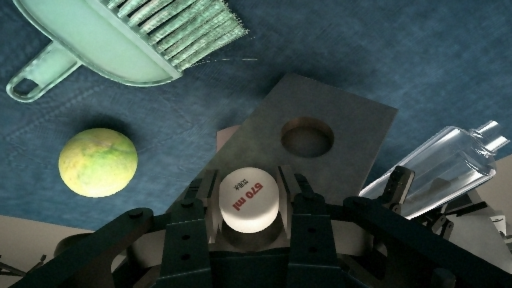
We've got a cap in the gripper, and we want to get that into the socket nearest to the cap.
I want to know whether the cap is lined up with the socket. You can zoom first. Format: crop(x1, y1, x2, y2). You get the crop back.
crop(190, 130, 330, 270)
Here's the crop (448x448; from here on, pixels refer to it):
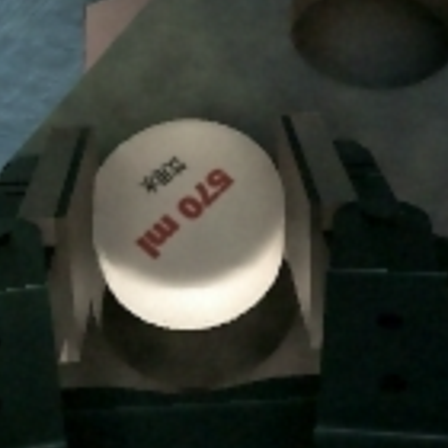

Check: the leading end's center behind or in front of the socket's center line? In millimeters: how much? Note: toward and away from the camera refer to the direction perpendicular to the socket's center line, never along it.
Behind, 6.0 mm

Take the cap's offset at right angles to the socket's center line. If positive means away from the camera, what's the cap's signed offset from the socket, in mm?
+6.0 mm

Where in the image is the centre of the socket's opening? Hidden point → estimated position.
(196, 282)

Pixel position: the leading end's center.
(191, 244)

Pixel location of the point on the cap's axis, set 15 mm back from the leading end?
(185, 204)

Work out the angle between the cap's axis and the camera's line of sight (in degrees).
26°

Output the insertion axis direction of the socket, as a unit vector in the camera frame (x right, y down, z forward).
[0.05, 0.61, 0.79]

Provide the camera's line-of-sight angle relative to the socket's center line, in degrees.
24°

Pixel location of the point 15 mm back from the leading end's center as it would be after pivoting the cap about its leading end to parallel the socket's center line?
(185, 204)

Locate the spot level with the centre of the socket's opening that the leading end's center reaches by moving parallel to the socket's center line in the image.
(192, 250)

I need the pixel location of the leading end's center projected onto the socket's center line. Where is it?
(195, 275)
